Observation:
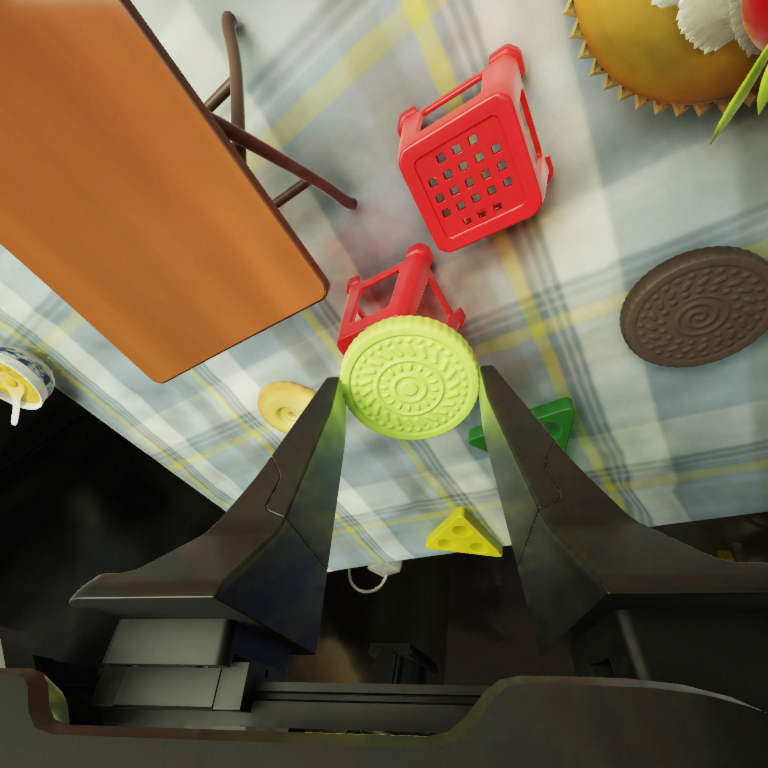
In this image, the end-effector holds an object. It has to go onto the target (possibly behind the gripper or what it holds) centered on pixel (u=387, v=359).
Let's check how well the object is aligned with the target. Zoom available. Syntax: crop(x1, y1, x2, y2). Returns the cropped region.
crop(260, 230, 540, 510)
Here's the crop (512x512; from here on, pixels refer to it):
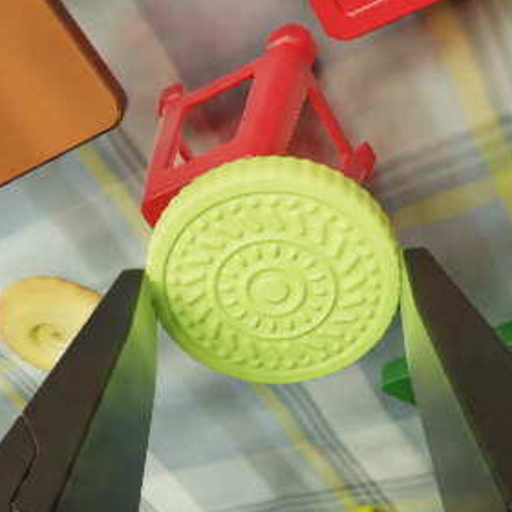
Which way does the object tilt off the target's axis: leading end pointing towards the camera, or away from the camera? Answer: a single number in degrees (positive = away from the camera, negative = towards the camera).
8
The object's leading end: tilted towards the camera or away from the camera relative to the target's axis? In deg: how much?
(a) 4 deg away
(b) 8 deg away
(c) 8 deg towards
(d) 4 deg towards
b
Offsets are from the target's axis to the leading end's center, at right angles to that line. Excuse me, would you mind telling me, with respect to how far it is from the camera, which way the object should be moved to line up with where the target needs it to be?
Farther from the camera
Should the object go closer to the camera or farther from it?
Farther
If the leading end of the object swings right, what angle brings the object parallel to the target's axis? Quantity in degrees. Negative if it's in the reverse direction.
7
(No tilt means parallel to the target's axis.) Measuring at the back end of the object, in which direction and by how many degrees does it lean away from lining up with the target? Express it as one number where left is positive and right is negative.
-7°
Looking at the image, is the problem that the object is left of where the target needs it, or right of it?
It's right of it.
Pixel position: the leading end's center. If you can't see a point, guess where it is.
[273, 267]
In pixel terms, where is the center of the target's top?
[232, 236]
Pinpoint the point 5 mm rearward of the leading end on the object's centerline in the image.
[273, 283]
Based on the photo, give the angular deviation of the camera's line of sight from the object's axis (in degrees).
34
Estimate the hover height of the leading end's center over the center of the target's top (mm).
7
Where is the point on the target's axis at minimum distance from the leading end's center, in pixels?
[224, 261]
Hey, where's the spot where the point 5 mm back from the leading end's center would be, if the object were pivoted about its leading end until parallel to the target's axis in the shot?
[269, 285]
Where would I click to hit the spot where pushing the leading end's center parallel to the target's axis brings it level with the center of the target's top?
[279, 241]
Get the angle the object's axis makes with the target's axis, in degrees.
10
